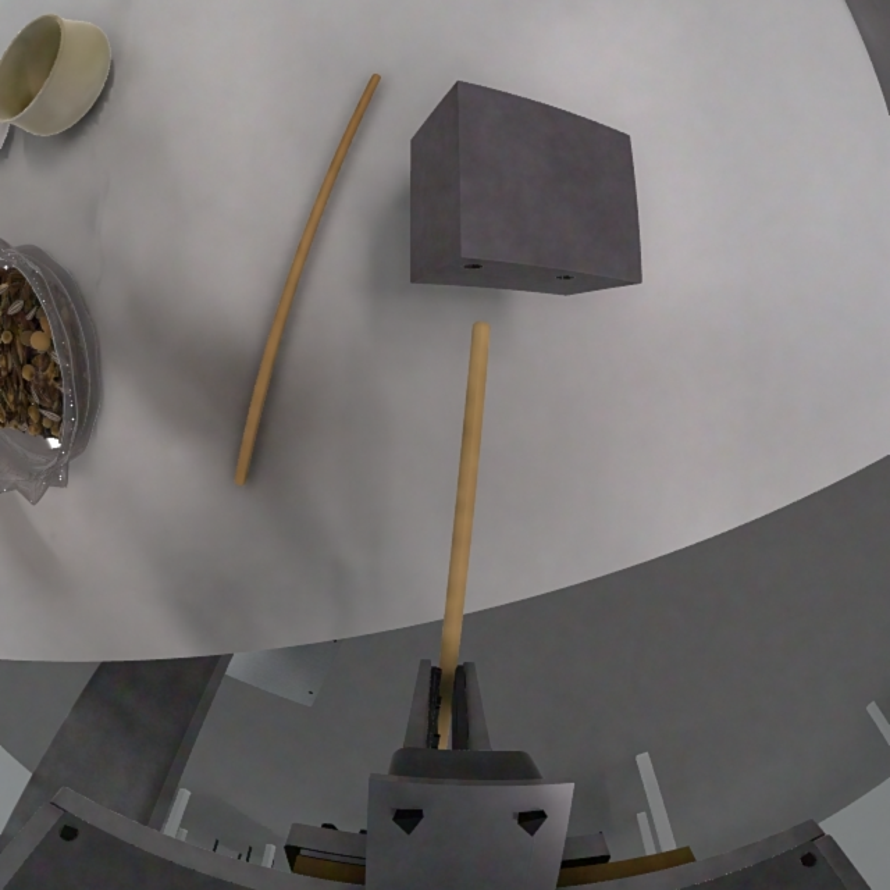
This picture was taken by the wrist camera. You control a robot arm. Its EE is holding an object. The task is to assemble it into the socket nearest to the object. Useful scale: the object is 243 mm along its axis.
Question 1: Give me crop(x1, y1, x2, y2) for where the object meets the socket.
crop(340, 170, 590, 420)
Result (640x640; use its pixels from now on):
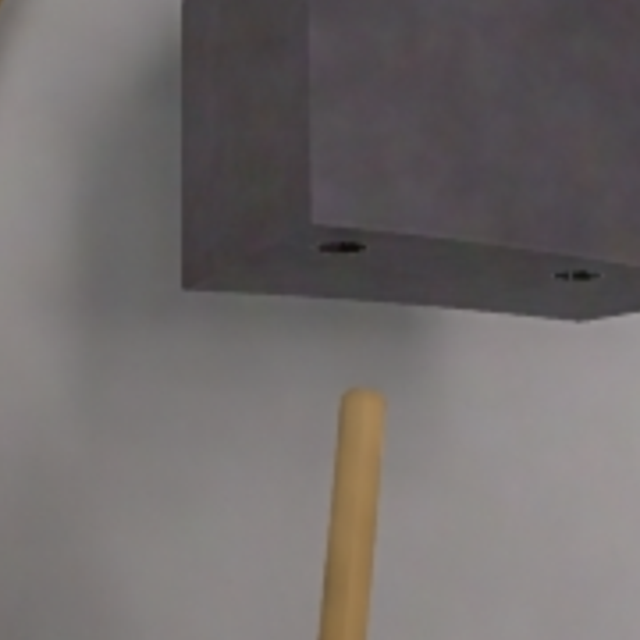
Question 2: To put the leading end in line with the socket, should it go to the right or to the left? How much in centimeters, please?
Left, 0.24 cm
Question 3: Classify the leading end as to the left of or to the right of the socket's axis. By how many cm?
Right, 0.24 cm
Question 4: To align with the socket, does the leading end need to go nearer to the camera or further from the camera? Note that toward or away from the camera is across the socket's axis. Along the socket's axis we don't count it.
Further
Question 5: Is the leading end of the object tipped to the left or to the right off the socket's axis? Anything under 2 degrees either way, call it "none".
Right
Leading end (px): (364, 389)
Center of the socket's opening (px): (340, 248)
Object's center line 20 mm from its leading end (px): (348, 576)
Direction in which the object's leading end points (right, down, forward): [0.08, -0.97, -0.24]
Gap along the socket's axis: 1.68 cm
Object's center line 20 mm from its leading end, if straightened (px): (365, 578)
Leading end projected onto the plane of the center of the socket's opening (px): (362, 234)
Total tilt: 6 degrees
